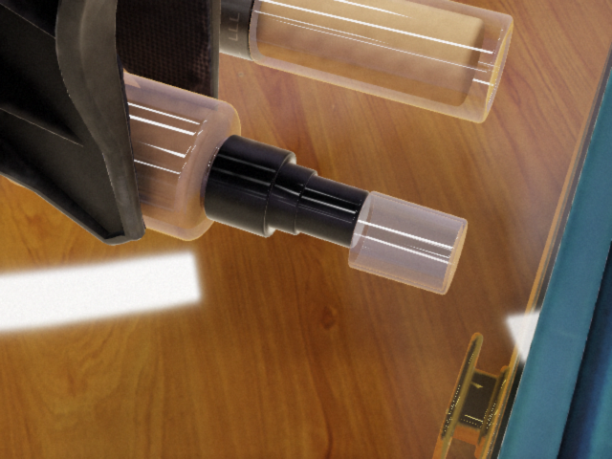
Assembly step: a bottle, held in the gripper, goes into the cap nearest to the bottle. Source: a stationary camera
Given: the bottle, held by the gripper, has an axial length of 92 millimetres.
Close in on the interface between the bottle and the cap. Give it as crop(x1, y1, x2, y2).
crop(160, 90, 400, 330)
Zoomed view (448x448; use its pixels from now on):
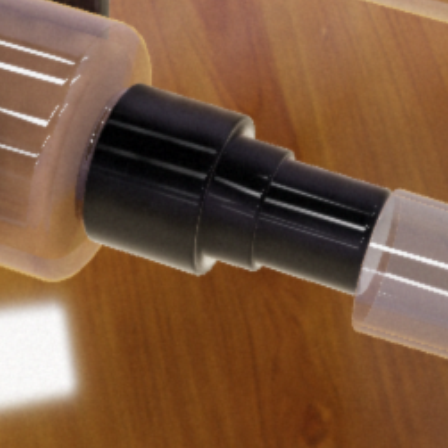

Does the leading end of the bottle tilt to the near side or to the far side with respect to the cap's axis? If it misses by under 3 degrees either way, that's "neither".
neither

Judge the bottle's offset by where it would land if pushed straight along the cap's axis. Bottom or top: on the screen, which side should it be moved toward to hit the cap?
bottom

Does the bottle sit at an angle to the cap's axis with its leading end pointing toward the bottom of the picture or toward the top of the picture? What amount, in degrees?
1 degree down

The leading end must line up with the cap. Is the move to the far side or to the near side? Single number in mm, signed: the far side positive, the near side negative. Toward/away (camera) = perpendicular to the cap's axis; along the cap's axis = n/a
-1.9
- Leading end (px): [377, 244]
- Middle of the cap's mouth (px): [377, 259]
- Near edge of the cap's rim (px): [365, 256]
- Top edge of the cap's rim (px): [397, 194]
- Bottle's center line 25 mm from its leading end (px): [202, 189]
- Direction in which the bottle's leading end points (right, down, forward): [0.93, 0.30, -0.21]
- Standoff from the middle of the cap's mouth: 0.9 mm
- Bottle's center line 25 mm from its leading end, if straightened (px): [202, 191]
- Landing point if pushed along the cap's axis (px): [384, 245]
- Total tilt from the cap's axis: 1 degree
